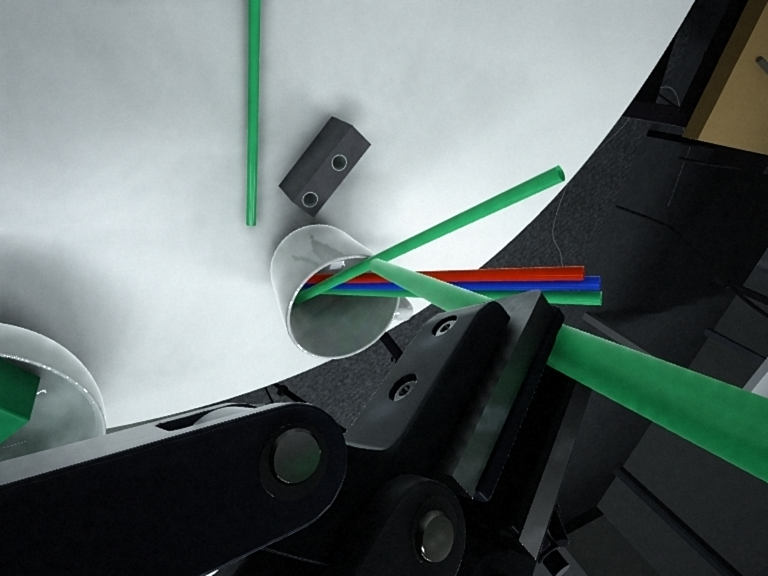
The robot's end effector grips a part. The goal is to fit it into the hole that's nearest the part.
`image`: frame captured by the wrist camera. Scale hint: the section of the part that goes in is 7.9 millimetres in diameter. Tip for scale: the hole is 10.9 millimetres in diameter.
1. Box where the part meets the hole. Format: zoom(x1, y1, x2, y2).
zoom(280, 140, 430, 290)
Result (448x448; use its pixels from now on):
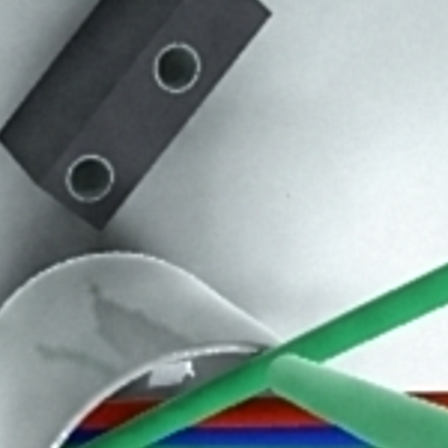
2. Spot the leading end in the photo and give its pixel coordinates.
[287, 375]
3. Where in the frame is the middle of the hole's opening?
[90, 178]
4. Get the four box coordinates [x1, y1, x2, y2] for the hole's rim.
[69, 157, 110, 199]
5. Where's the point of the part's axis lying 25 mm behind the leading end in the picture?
[320, 389]
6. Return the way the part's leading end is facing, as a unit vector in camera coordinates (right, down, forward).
[-0.24, -0.15, 0.96]
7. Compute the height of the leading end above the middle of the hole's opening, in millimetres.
112.9
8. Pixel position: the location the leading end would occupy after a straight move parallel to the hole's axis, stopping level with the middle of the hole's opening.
[97, 182]
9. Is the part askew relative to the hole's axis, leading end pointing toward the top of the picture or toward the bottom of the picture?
down
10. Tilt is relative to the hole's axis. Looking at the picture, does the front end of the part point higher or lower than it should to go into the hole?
lower
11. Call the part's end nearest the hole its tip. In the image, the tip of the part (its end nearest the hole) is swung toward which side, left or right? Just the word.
right
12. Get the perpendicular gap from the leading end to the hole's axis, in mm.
2.2
